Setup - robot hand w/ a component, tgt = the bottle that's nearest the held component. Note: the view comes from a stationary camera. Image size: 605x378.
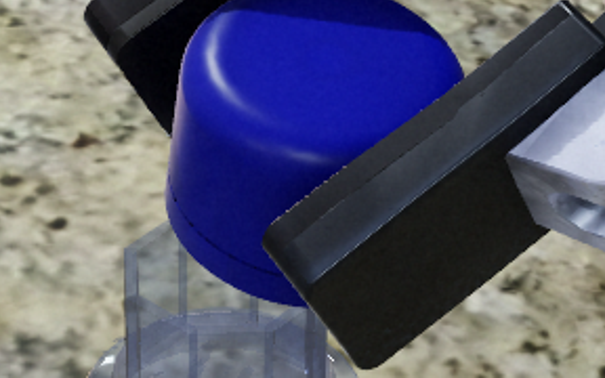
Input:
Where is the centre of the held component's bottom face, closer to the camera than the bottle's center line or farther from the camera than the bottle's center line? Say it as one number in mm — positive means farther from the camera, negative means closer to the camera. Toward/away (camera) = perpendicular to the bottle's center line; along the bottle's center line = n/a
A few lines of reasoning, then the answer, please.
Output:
Bottom at (303, 207), bottle at (225, 269)
Gap along the axis ≈ 17.7 mm
Pushed straight on, it lands at (298, 341)
Its miss has a component of 69.5 px closer to the camera
Scale that way ≈ 5.71 px/mm
Offset = 69.5 / 5.71 = 12.2 mm
So: -12.2
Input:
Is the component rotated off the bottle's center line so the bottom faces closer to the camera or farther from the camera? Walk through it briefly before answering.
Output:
If it were straight, the component would be seen about 54° from end-on
It's seen about 46° from end-on
Its back end leans 54 - 46 = 8° closer to the camera, so its bottom points farther from the camera
So: farther
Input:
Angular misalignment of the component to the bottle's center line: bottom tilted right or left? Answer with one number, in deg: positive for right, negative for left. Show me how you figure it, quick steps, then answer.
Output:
Bottom at (303, 207)
20 mm back along its center line: (328, 64)
If it were straight, that would be at (309, 45)
The difference has a component of 19.1 px right
At about 10.0 px/mm, that's 19.1 / 10.0 = 1.9 mm
Its back end leans asin(1.9 / 20) = 5° that way, so its bottom points left
So: -5
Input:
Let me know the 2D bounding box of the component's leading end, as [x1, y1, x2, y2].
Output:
[164, 111, 442, 311]
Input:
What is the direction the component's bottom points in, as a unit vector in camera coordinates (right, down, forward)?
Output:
[-0.10, 0.79, 0.61]
